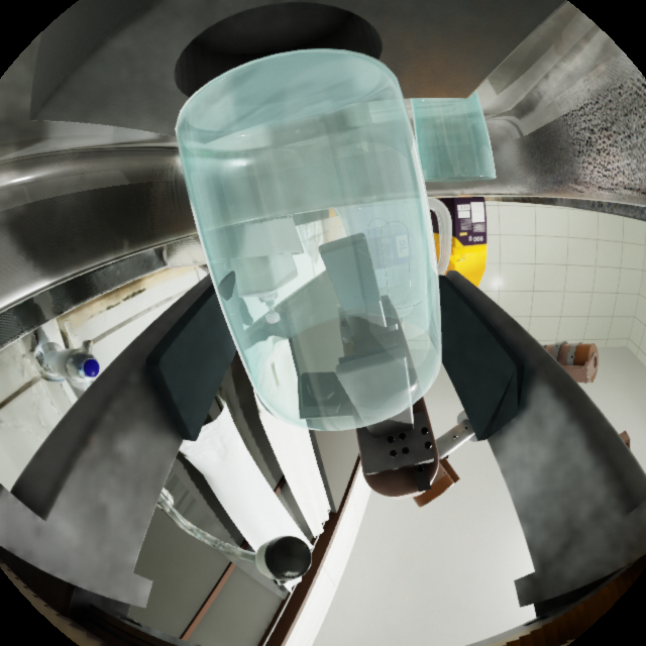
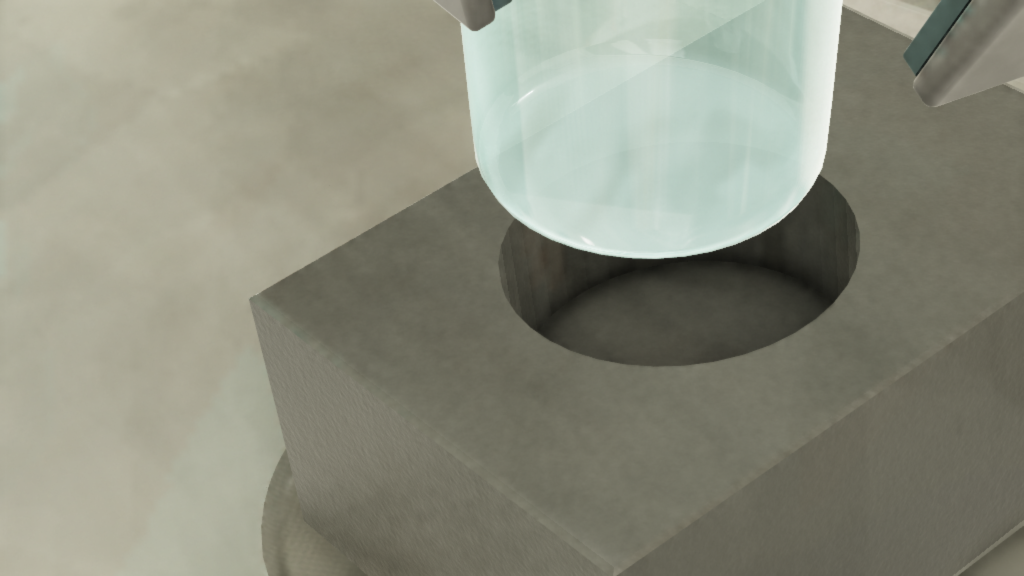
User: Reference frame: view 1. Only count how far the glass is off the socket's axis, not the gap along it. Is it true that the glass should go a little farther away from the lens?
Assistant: Yes

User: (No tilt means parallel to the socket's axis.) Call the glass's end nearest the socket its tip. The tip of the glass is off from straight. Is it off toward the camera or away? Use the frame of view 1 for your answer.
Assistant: toward

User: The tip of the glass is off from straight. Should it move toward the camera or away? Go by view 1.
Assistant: away

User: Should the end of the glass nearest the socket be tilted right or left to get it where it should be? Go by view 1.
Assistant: right

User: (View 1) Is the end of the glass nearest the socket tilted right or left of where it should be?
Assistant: left

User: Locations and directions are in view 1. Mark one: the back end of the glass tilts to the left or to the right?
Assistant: right
